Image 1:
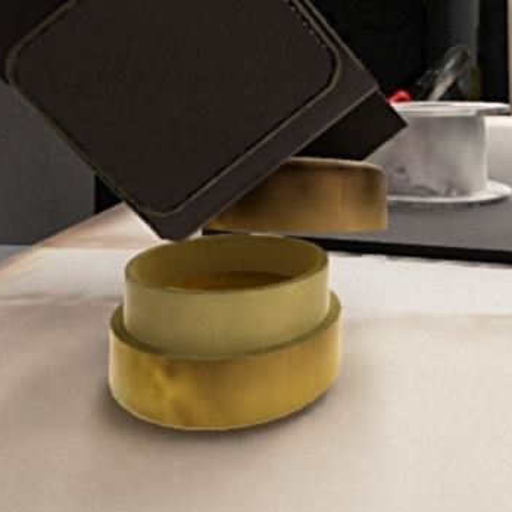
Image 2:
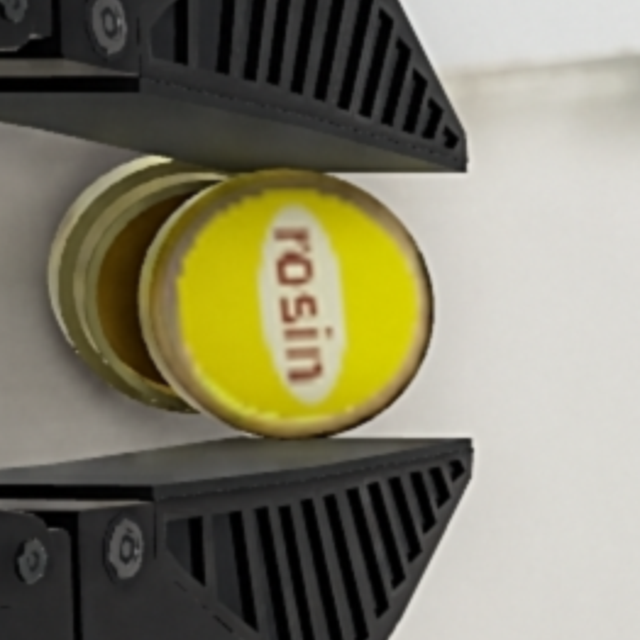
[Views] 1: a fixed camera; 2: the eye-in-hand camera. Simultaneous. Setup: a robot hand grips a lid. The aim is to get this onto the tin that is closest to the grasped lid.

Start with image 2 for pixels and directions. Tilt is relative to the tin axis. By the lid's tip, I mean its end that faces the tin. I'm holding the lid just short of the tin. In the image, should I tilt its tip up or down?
Up
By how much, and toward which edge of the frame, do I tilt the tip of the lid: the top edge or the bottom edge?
11° toward the top edge
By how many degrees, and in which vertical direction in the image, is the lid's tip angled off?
11° down
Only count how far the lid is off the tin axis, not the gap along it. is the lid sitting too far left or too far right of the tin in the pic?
too far right
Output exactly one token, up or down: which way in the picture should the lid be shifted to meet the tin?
up
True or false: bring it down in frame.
False
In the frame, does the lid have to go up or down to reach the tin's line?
It has to go up in the frame.
